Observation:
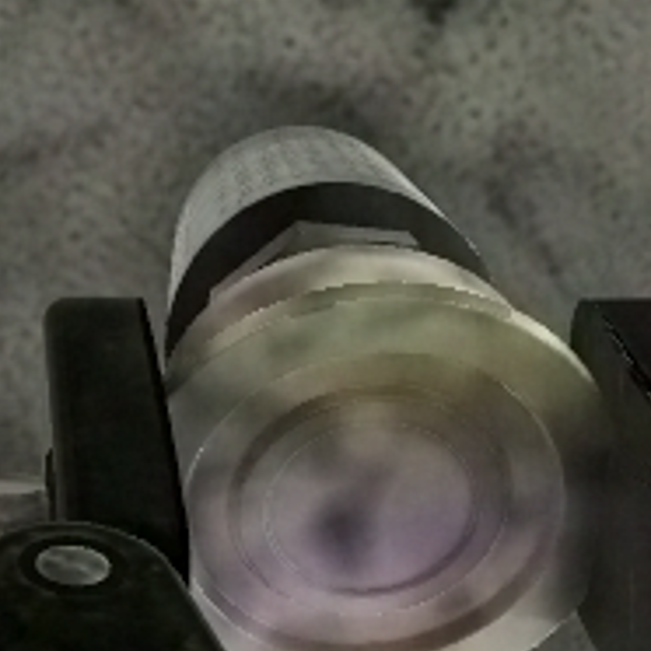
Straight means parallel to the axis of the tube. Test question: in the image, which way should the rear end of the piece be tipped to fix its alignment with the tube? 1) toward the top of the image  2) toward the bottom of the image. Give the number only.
1
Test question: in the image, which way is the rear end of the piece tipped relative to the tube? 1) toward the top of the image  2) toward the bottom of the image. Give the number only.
2
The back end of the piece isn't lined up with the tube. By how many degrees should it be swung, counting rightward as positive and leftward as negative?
-4°
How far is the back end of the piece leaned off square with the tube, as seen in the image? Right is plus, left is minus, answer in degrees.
4°
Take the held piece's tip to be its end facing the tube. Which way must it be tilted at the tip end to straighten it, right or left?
right
